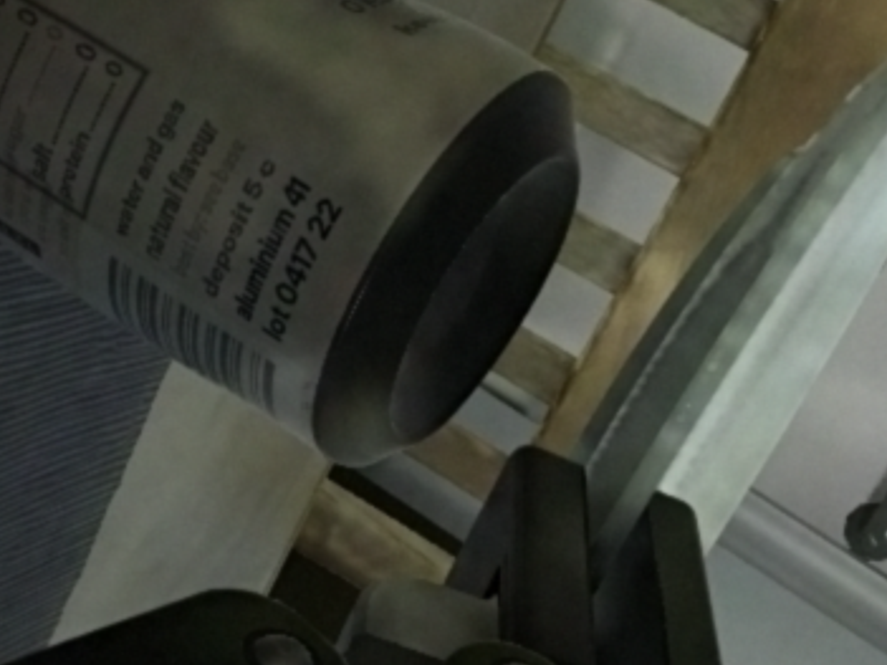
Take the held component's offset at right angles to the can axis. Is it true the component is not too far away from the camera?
Yes
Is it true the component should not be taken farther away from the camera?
No
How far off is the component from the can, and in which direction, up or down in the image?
3.5 mm up
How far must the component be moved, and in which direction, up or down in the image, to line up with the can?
3.5 mm down
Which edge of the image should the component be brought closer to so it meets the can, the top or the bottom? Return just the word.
bottom
